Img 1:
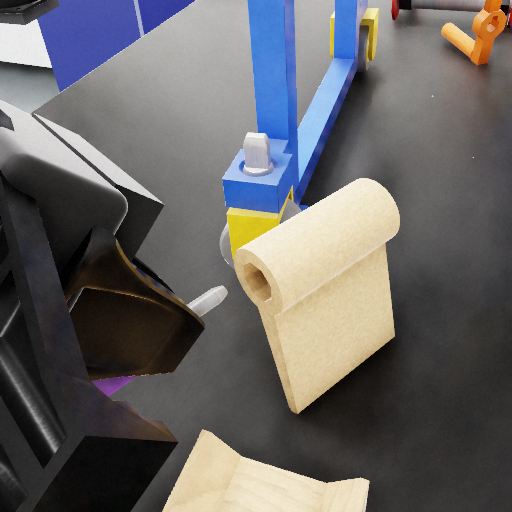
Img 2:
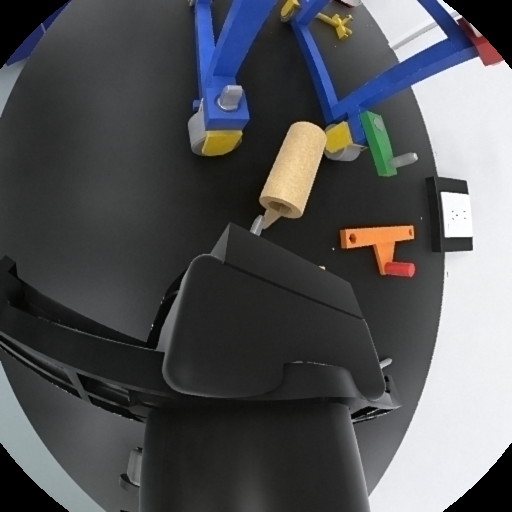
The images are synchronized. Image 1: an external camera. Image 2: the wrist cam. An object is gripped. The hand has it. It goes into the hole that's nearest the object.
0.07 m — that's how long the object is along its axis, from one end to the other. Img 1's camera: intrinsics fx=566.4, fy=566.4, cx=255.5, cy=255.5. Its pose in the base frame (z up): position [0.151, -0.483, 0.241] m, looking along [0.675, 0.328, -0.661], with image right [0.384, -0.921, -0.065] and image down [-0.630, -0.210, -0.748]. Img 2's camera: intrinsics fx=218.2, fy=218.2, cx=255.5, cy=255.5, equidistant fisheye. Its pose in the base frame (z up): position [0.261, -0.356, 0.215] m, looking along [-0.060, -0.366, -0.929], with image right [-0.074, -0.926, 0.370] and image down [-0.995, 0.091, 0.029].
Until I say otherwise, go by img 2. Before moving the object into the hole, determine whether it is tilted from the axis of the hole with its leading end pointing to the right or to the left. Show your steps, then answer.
Leading end at x=262, y=216
10 mm back along its center line: x=255, y=231
If it were straight, that would be at x=256, y=231
The difference has a component of 0.9 px to the left
At about 1.72 px/mm, that's 0.9 / 1.72 = 0.5 mm
Its back end leans asin(0.5 / 10) = 3° that way, so its leading end points to the right
Answer: Right
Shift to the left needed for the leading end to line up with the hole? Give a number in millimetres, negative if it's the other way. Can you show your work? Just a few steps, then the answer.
Leading end at x=262, y=216, hole at x=280, y=207
Gap along the axis ≈ 9.0 mm
Pushed straight in, it lands at x=267, y=202
Its miss has a component of 13.5 px to the left
Scale that way ≈ 1.67 px/mm
Offset = 13.5 / 1.67 = 8.1 mm
Answer: -8.1
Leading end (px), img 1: x=225, y=289
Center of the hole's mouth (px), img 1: x=257, y=282
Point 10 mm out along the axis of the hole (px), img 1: x=235, y=296
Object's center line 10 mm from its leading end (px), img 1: x=202, y=304
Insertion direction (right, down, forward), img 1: [0.77, -0.46, 0.45]
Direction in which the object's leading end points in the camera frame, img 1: [0.77, -0.52, 0.37]
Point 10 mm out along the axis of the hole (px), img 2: x=274, y=222
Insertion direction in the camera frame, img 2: [0.36, -0.92, 0.12]
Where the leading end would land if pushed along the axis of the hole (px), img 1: x=244, y=277
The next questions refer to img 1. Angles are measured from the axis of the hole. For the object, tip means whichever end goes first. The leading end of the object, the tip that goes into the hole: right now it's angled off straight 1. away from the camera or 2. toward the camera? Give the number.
2
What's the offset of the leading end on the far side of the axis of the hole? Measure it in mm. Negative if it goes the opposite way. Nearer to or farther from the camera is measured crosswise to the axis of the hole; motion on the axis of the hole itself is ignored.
7.1
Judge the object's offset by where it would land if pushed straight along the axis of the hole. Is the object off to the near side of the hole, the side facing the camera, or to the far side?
far
